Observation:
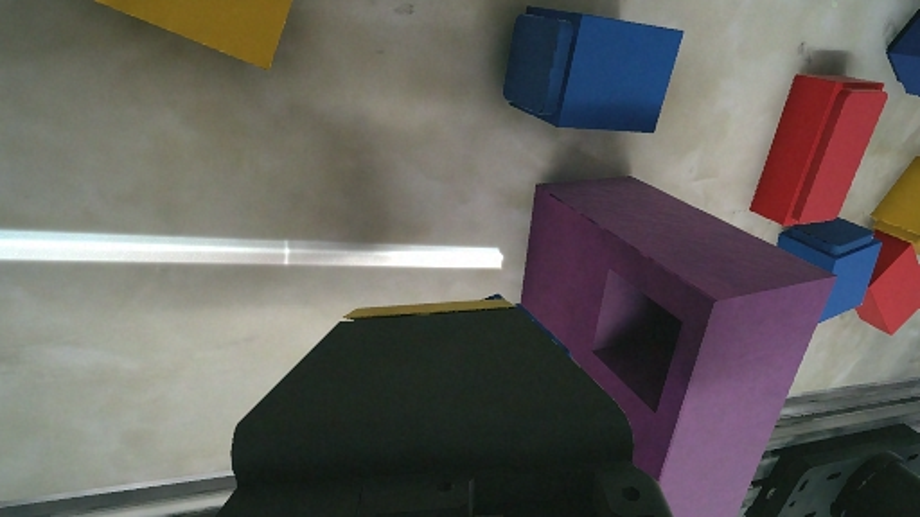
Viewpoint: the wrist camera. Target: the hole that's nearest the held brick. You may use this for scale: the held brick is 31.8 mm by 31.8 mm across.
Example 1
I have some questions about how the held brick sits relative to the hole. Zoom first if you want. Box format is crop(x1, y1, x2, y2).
crop(490, 250, 730, 490)
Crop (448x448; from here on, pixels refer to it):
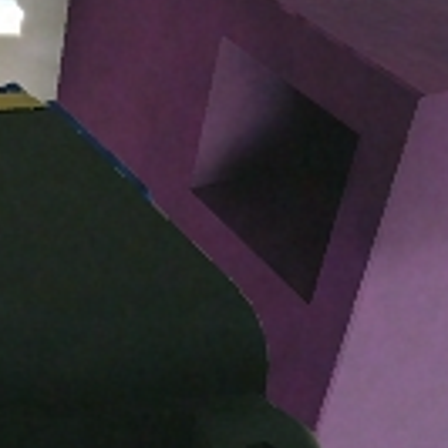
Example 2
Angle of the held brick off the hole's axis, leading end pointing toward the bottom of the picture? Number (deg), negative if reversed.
-10
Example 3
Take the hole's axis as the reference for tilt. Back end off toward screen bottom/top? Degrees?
Toward screen bottom, 10°
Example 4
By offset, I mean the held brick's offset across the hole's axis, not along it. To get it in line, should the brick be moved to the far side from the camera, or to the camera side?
To the camera side, 5 mm.
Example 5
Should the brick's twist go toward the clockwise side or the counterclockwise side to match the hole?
counterclockwise
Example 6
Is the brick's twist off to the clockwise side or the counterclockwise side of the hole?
clockwise
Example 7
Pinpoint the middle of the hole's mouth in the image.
(264, 165)
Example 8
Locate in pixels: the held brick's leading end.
(91, 203)
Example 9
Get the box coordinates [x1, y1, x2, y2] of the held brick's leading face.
[38, 91, 157, 317]
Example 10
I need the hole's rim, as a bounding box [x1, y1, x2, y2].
[189, 34, 360, 306]
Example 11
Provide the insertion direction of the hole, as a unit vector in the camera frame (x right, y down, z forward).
[0.92, -0.13, 0.38]
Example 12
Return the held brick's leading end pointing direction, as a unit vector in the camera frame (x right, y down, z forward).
[0.86, -0.28, 0.42]
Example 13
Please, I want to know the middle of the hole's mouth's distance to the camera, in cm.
17.9 cm
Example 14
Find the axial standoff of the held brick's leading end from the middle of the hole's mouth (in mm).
30
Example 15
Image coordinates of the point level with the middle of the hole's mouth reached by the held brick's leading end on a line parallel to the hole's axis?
(246, 168)
